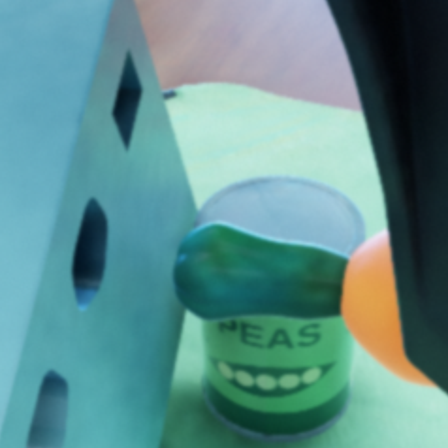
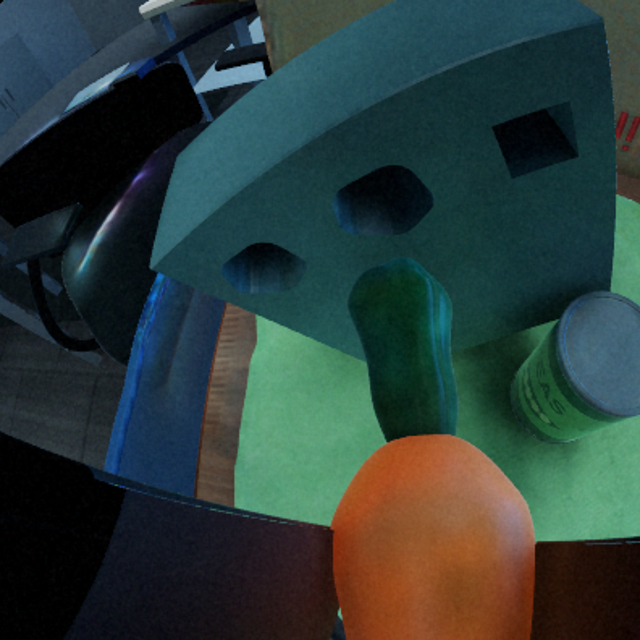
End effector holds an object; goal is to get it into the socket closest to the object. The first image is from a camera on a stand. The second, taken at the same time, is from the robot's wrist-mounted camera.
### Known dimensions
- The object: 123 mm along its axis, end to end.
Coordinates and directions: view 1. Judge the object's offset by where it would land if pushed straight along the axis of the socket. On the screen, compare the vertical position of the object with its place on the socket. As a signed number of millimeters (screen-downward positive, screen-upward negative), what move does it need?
-0.7 mm

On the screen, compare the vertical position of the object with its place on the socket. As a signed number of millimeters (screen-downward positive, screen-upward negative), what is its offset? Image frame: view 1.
+0.7 mm

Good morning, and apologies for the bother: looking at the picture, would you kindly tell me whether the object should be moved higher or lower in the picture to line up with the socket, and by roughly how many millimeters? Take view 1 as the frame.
Higher, by 0.7 mm

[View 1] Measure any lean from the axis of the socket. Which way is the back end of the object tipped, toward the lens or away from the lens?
Toward the lens

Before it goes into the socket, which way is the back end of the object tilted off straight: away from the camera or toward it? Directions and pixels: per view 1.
The back end is tilted 3° toward the camera.
